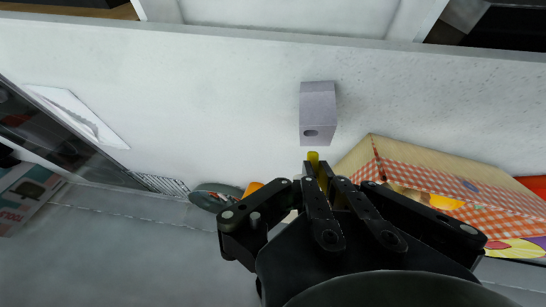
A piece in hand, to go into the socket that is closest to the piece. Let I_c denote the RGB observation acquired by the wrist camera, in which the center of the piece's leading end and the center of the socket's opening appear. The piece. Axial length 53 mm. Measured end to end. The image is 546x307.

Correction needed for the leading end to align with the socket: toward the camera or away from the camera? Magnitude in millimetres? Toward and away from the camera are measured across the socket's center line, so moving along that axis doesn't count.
Hard to tell from this view: probably between 2.0 mm toward and 9.0 mm away. I'd look again from closer, or from another side.
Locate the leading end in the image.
(312, 152)
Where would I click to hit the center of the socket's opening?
(310, 133)
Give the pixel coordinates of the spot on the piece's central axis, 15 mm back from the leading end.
(312, 165)
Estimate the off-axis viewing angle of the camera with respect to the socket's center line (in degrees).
62 degrees
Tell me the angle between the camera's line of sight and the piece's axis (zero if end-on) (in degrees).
69 degrees
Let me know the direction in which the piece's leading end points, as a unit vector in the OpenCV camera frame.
[0.09, -0.93, 0.35]
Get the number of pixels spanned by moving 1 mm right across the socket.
0.9
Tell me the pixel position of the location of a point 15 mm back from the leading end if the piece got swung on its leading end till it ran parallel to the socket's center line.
(313, 165)
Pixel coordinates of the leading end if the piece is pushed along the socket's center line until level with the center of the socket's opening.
(312, 130)
